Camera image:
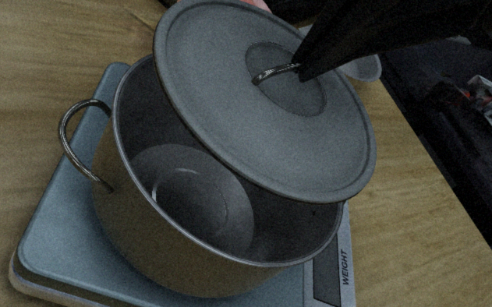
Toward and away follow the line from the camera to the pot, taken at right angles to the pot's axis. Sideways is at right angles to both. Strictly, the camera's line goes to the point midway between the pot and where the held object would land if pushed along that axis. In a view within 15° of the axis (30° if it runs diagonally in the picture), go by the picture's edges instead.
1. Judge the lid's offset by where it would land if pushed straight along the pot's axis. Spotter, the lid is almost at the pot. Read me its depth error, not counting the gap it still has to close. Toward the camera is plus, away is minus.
-23.5 mm
